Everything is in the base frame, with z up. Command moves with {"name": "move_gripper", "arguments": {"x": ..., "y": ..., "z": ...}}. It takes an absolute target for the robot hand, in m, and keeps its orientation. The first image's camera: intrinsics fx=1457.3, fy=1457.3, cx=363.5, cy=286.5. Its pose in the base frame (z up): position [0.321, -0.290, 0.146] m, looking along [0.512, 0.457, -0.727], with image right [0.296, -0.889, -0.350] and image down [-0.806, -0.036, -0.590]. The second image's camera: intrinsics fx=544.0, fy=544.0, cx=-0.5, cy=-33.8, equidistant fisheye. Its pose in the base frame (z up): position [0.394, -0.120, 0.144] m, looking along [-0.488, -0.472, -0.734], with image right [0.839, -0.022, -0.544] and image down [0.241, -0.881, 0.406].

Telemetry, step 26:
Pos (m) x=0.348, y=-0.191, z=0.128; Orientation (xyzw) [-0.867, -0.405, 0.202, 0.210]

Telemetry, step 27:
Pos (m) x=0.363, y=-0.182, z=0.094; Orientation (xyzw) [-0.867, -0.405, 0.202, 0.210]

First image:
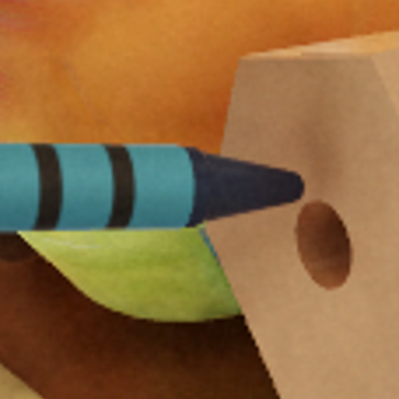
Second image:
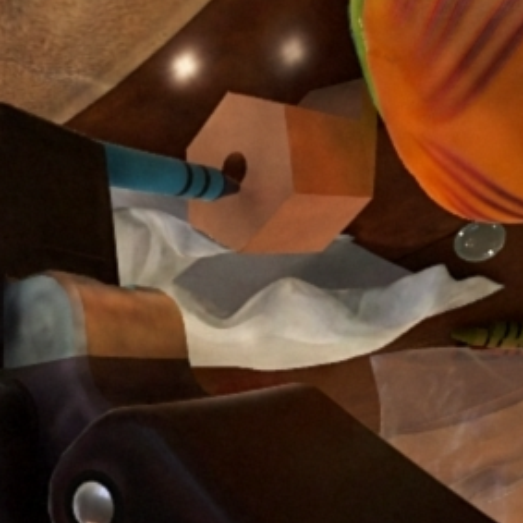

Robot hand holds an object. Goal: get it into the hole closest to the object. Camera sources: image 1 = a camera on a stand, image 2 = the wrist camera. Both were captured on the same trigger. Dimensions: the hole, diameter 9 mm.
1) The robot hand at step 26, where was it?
x=0.348, y=-0.191, z=0.128
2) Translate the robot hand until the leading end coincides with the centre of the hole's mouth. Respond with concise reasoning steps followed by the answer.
Now at x=0.363, y=-0.182, z=0.094
Move by x=-0.002, y=-0.001, z=-0.006
x: 0.363 - 0.002 = 0.361
y: -0.182 - 0.001 = -0.183
z: 0.094 - 0.006 = 0.088
So: {"name": "move_gripper", "arguments": {"x": 0.361, "y": -0.183, "z": 0.088}}
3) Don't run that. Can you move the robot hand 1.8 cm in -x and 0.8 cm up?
{"name": "move_gripper", "arguments": {"x": 0.345, "y": -0.182, "z": 0.102}}
